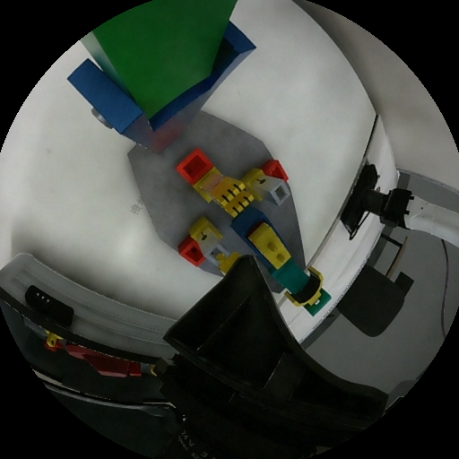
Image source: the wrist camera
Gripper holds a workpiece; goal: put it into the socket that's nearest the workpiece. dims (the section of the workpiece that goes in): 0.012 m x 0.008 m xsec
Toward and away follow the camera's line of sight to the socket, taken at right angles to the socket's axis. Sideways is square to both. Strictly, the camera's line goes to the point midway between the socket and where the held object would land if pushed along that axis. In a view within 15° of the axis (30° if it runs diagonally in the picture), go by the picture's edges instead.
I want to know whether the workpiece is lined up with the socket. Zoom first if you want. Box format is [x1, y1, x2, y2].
[160, 220, 260, 320]
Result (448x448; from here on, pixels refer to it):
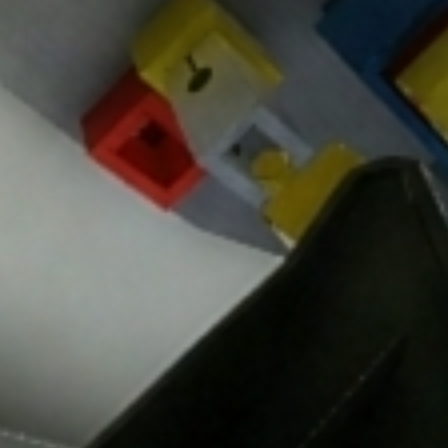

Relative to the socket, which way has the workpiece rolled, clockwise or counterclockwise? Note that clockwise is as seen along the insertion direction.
clockwise

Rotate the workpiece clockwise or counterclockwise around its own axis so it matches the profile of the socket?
counterclockwise

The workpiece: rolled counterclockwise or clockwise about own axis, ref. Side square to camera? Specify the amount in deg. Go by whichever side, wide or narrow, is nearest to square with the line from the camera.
13° clockwise
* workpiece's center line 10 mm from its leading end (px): (296, 191)
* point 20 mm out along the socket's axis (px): (285, 205)
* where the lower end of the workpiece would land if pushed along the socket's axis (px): (252, 140)

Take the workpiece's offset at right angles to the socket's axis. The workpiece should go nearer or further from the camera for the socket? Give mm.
Further, 5.1 mm.
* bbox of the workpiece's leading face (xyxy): [249, 147, 293, 198]
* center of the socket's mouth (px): (257, 157)
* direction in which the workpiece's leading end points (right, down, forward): [-0.55, -0.24, 0.80]
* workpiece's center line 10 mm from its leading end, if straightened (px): (286, 199)
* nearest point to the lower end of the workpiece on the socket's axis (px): (276, 191)

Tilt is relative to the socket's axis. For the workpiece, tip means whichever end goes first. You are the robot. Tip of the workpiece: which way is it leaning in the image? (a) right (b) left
b

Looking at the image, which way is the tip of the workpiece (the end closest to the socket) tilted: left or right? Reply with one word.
left
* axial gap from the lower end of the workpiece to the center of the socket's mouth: 14.4 mm
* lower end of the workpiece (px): (271, 173)
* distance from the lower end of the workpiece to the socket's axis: 5.2 mm
